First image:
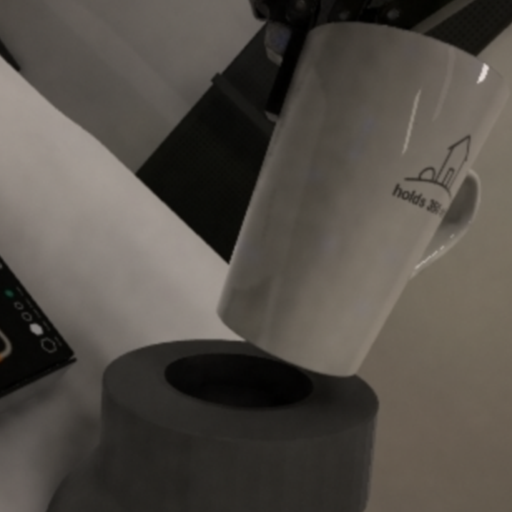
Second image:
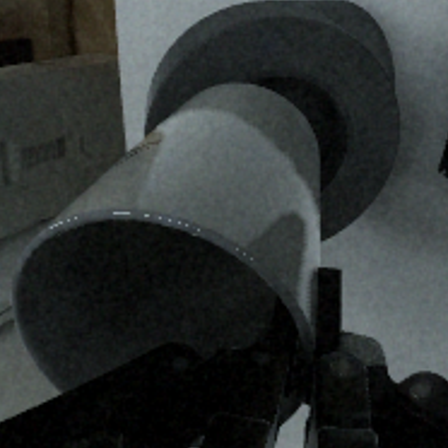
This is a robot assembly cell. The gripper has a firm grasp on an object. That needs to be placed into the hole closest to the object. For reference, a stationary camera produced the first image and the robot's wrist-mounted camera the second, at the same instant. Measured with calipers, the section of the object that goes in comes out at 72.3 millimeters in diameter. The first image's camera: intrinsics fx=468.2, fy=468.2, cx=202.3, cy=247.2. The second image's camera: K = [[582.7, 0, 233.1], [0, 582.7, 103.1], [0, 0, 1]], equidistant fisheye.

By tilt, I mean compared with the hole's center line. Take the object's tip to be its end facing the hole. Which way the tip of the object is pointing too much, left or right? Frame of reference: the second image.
It points too much to the right.

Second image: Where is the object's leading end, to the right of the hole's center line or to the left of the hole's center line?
left

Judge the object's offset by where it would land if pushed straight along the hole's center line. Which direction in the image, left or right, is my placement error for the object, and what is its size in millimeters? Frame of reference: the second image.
Left, 17.4 mm

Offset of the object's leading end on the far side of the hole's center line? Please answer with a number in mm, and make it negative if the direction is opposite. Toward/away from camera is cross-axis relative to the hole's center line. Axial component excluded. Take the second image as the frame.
-13.8

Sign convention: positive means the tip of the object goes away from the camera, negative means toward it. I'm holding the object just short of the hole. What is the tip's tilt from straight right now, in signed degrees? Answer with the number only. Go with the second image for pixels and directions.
8

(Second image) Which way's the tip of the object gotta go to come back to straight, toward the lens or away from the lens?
Toward
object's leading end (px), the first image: (284, 335)
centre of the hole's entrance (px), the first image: (237, 376)
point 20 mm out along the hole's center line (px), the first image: (240, 336)
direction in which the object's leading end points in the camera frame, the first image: [-0.36, 0.92, 0.16]
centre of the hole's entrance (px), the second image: (277, 147)
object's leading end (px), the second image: (241, 157)
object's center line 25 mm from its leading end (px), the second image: (230, 182)
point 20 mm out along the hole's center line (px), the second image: (285, 164)
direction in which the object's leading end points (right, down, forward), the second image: [0.19, -0.32, 0.93]
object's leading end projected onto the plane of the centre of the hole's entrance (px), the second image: (234, 135)
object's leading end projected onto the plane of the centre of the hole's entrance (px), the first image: (280, 387)

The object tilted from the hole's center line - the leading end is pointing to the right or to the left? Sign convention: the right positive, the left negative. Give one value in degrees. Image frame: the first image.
-18

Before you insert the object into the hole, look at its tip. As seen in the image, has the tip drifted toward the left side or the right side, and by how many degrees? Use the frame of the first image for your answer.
The left side, 18 degrees
